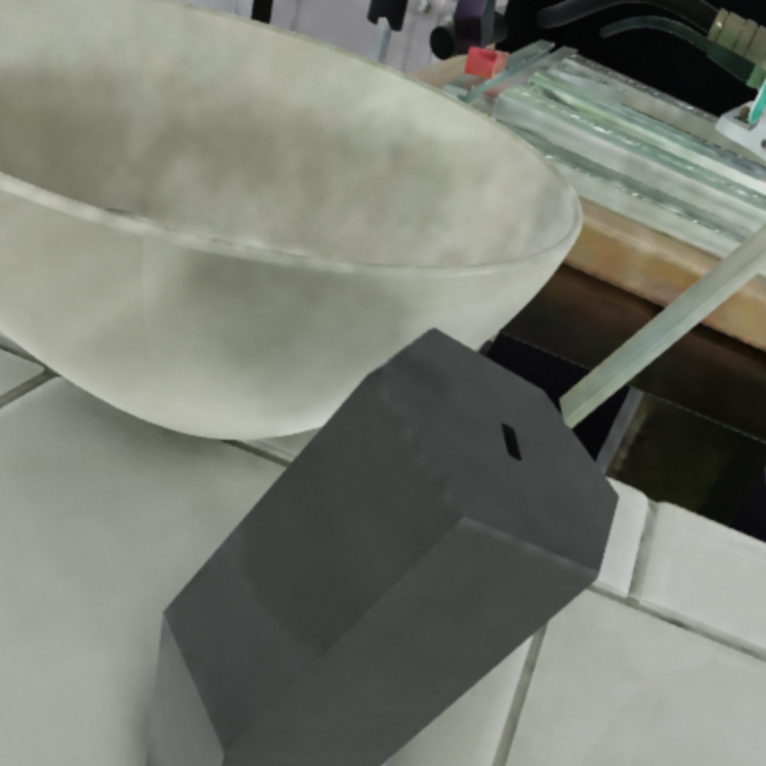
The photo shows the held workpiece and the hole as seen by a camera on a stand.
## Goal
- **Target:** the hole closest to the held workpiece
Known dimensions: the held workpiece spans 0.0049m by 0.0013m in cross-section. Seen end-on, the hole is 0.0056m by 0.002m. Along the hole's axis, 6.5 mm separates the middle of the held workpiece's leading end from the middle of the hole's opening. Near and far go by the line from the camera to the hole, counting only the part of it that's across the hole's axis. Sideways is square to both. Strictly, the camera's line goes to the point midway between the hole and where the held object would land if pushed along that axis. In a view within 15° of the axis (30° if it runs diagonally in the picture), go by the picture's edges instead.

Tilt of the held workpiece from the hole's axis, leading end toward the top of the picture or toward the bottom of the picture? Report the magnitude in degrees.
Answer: up, 4 deg

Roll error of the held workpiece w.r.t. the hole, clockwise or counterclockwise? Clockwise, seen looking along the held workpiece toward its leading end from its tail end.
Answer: clockwise

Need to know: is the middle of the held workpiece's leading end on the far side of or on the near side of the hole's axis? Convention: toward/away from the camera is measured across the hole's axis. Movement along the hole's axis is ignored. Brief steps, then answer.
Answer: Leading end at (565, 413), hole at (511, 441)
Gap along the axis ≈ 6.5 mm
Pushed straight in, it lands at (527, 451)
Its miss has a component of 4.4 px to the far side
Scale that way ≈ 3.94 px/mm
Offset = 4.4 / 3.94 = 1.1 mm
Final answer: far side

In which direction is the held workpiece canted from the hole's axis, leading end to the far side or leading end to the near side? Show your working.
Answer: If it were straight, the held workpiece would be seen about 68° from end-on
It's seen about 72° from end-on
Its tail end leans 72 - 68 = 4° to the far side, so its leading end points to the near side
Final answer: near side
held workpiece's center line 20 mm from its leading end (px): (705, 294)
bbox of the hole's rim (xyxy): [500, 421, 522, 461]
